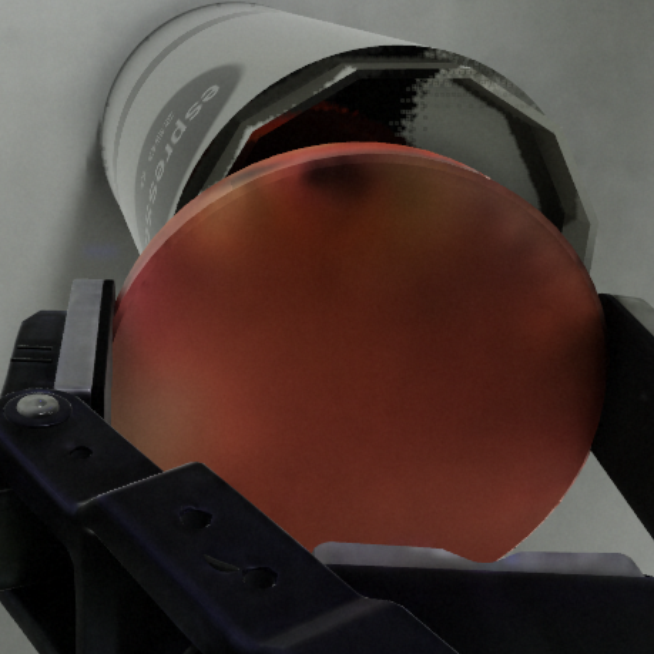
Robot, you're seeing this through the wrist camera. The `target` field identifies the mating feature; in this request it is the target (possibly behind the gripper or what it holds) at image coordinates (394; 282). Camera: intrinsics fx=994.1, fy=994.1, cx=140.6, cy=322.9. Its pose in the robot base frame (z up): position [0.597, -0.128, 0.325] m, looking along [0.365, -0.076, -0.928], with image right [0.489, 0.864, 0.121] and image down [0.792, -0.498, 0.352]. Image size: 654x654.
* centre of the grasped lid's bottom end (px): [339, 377]
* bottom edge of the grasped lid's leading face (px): [322, 574]
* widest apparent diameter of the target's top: 432 px
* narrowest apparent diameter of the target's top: 376 px
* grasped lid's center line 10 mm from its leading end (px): [352, 407]
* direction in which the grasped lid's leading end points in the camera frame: [-0.01, -0.39, 0.92]
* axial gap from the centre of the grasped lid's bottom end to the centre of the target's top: 7 mm
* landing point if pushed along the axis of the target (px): [326, 361]
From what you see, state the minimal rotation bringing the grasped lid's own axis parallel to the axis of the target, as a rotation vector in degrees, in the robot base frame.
[-7, 2, 0]
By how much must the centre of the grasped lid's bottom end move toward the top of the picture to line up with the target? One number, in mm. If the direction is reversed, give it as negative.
13
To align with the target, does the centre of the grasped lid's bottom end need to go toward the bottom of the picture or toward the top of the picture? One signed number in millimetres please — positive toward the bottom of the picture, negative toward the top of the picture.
-13
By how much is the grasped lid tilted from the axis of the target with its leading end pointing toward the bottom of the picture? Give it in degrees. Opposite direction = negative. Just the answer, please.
-2.0
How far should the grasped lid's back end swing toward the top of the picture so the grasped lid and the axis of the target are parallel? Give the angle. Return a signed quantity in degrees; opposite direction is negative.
2.0
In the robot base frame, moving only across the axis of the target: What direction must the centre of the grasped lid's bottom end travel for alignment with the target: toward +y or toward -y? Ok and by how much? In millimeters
+y, 16 mm
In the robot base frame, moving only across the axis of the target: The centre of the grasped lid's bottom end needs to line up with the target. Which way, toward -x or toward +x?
-x
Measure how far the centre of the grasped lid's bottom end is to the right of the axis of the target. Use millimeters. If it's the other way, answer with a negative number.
-10
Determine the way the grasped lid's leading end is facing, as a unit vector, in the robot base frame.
[0.03, 0.12, -0.99]
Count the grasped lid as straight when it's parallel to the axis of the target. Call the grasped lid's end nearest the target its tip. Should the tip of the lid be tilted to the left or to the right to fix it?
The tip should be tilted to the left.
